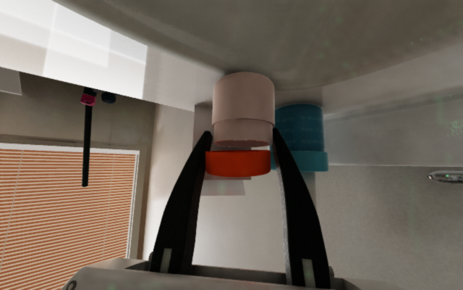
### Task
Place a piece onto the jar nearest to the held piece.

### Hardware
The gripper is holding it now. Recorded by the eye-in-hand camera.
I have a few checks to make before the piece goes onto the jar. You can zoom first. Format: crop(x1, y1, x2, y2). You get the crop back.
crop(170, 110, 290, 230)
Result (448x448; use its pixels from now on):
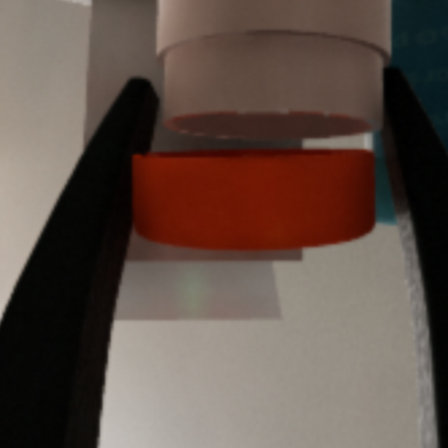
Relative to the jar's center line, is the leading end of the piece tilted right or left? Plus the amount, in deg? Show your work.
Leading end at (252, 152)
10 mm back along its center line: (253, 195)
If it were straight, that would be at (251, 195)
The difference has a component of 1.6 px right
At about 4.33 px/mm, that's 1.6 / 4.33 = 0.4 mm
Its tail end leans asin(0.4 / 10) = 2° that way, so its leading end points left
=> 2° left
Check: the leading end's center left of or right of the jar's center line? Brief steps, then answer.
Leading end at (252, 152), jar at (271, 127)
Gap along the axis ≈ 5.8 mm
Pushed straight on, it lands at (252, 127)
Its miss has a component of 18.7 px left
Scale that way ≈ 4.29 px/mm
Offset = 18.7 / 4.29 = 4.4 mm
=> Left
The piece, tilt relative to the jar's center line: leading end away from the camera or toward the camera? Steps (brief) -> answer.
If it were straight, the piece would be seen about 85° from end-on
It's seen about 92° from end-on
Its tail end leans 92 - 85 = 7° away from the camera, so its leading end points toward the camera
=> Toward
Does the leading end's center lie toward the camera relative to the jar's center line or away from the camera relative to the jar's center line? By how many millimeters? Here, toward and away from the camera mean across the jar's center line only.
Unclear from this view: somewhere between 18.0 mm toward and 3.0 mm away. I'd look again from closer, or from another side.
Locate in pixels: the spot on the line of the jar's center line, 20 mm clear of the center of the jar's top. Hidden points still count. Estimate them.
(270, 214)
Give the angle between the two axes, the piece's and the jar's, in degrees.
7
